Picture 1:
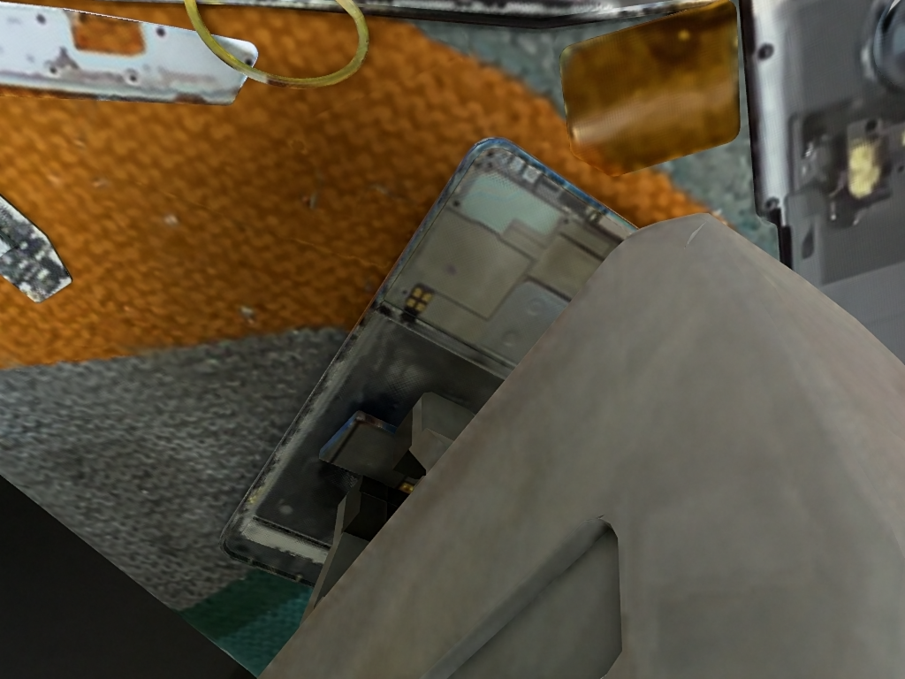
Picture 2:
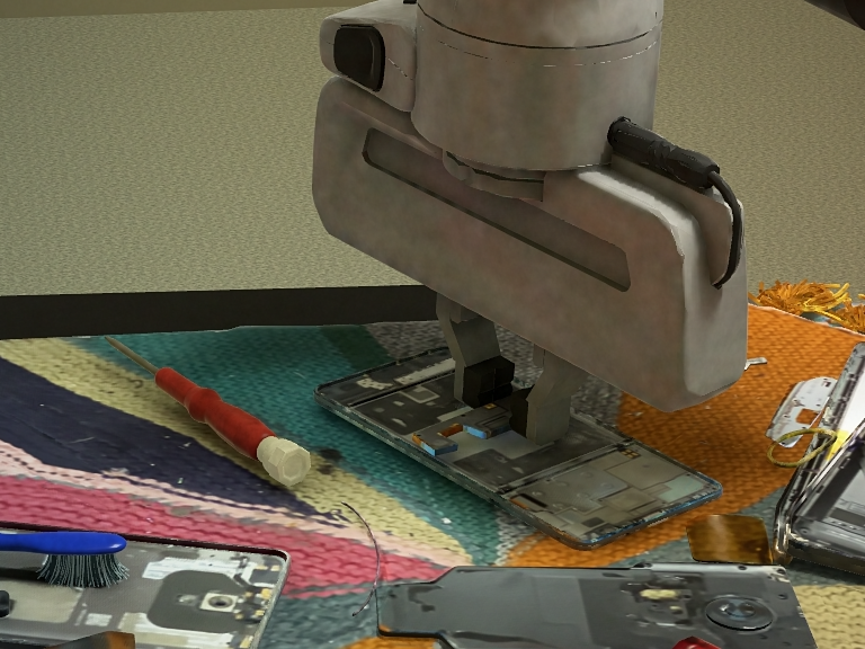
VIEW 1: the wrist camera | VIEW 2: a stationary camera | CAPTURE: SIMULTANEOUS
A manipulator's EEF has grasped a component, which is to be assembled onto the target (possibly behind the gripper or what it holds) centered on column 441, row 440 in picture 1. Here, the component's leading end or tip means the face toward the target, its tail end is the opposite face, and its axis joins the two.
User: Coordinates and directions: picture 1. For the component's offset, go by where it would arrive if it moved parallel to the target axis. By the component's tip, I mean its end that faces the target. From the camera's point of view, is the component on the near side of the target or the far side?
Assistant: The far side.
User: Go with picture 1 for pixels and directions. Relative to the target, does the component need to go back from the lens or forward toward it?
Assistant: Forward toward the lens, 10.2 mm.
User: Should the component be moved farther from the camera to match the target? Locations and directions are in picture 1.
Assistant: No
